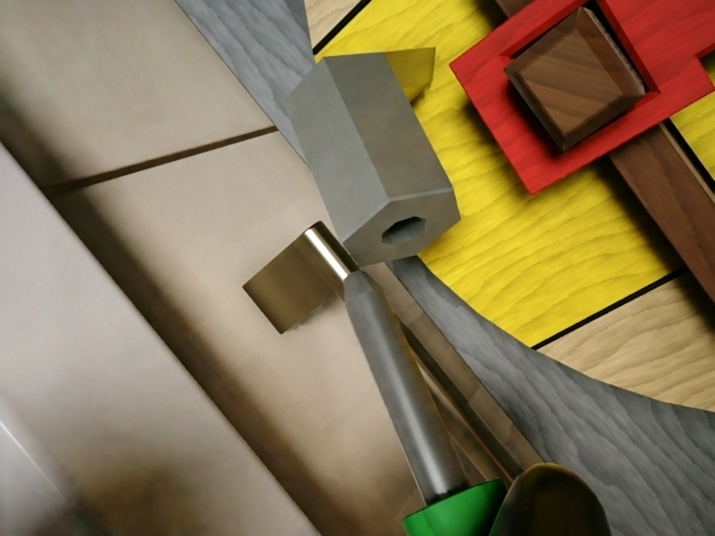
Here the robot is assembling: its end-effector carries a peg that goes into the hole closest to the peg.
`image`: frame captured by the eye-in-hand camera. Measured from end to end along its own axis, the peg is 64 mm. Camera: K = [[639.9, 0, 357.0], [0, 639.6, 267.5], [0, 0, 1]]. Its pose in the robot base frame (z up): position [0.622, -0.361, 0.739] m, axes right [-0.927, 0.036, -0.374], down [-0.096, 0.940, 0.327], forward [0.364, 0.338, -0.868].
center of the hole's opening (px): [403, 231]
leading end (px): [353, 275]
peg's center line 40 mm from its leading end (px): [454, 509]
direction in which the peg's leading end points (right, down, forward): [-0.36, -0.84, 0.41]
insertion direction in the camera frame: [-0.35, -0.84, 0.41]
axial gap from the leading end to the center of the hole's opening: 1.9 mm
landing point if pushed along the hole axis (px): [350, 266]
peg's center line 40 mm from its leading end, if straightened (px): [450, 510]
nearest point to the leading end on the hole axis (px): [408, 240]

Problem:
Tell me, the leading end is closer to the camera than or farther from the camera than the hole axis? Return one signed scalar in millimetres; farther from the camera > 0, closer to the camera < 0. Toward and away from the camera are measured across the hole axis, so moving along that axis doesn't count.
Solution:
+4.2

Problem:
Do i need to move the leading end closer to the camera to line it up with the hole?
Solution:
yes

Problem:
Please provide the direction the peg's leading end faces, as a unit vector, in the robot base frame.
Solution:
[0.57, -0.66, -0.49]

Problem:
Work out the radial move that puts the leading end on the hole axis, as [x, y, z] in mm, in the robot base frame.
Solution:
[-9.2, -6.5, -1.6]

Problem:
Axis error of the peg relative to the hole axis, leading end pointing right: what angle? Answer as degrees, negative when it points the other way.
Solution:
-1

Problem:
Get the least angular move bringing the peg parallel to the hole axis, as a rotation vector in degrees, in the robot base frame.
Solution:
[0, 1, 0]
